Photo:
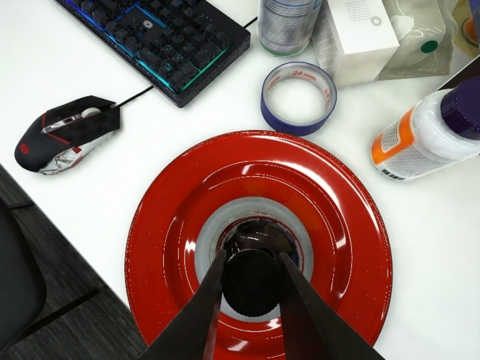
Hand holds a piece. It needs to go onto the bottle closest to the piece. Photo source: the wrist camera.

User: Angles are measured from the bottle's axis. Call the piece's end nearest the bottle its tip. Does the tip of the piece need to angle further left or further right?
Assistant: Further right

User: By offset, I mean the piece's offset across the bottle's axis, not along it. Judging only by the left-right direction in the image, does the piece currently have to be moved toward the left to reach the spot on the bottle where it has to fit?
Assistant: No

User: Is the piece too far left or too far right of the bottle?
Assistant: left

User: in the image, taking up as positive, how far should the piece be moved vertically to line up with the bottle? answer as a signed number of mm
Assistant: +5.4 mm

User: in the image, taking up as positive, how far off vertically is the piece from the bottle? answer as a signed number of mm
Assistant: -5.4 mm
